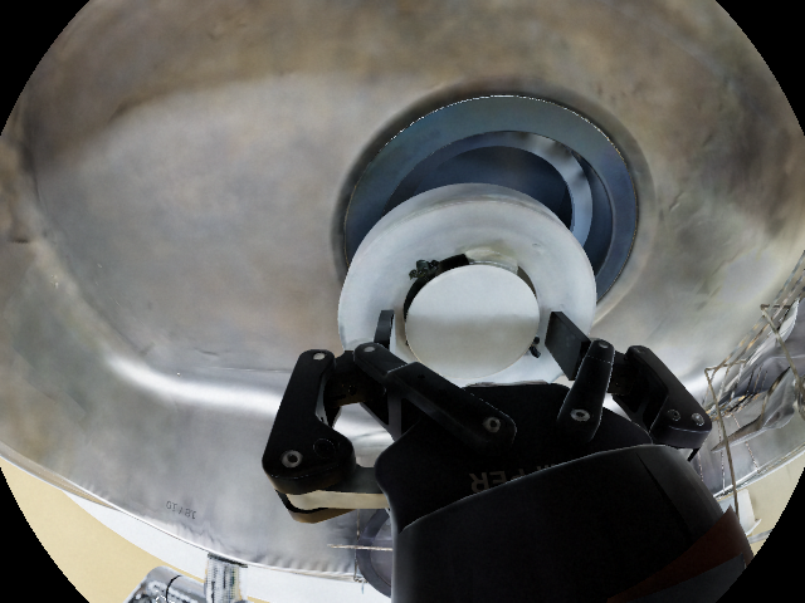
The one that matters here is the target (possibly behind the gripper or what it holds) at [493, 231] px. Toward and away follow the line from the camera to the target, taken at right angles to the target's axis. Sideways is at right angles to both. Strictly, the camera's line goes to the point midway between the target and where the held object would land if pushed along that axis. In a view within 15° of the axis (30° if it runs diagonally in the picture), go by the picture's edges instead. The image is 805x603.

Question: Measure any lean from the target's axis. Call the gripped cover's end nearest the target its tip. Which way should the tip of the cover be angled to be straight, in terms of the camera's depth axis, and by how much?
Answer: Toward the camera, 14.7°
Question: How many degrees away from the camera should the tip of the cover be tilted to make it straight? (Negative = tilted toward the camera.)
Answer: -14.7°
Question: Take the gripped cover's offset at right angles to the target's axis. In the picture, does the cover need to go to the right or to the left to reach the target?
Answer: It needs to go to the right.
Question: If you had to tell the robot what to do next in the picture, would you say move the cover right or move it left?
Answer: I'd say move it right.
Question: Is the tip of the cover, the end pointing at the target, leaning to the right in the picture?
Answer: No
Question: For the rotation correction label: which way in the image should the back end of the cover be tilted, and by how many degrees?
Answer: Left, 5.2°
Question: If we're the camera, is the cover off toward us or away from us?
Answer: away from us
